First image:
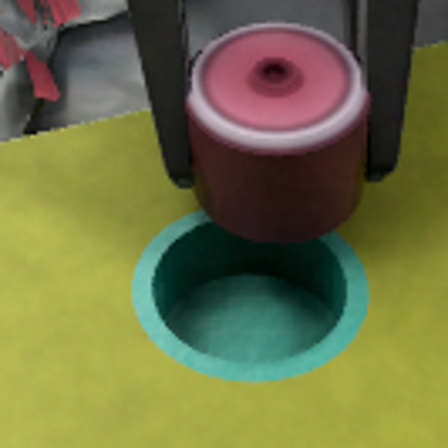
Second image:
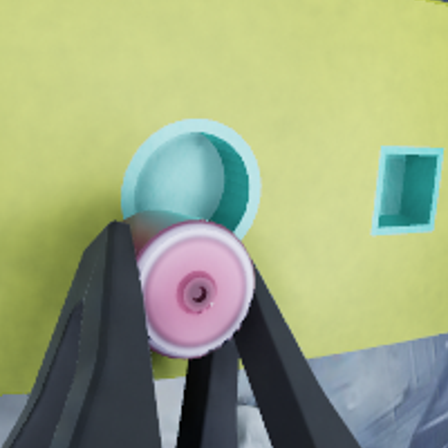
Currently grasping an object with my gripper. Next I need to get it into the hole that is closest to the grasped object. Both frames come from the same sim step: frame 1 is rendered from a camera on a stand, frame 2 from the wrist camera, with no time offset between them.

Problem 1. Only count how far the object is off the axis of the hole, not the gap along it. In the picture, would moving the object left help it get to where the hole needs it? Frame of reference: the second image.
No

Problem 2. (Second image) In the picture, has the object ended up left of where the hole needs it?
Yes

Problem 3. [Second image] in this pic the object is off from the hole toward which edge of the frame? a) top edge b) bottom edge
b

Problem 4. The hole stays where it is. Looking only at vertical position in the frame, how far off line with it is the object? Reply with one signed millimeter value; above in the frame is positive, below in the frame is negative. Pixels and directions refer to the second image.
-14 mm

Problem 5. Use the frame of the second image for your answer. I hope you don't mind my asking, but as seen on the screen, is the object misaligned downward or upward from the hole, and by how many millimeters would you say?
Downward, 14 mm

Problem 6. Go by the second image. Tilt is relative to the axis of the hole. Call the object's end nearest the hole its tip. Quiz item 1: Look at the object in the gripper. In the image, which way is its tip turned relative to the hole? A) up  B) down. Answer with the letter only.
B

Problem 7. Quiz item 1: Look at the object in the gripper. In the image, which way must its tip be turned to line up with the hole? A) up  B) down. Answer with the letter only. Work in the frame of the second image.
A

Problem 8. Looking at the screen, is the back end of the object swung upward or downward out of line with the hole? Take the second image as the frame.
upward

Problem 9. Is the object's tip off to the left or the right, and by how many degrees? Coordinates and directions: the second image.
The left, 2°

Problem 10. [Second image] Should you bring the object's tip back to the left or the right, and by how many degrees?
The right, 2°
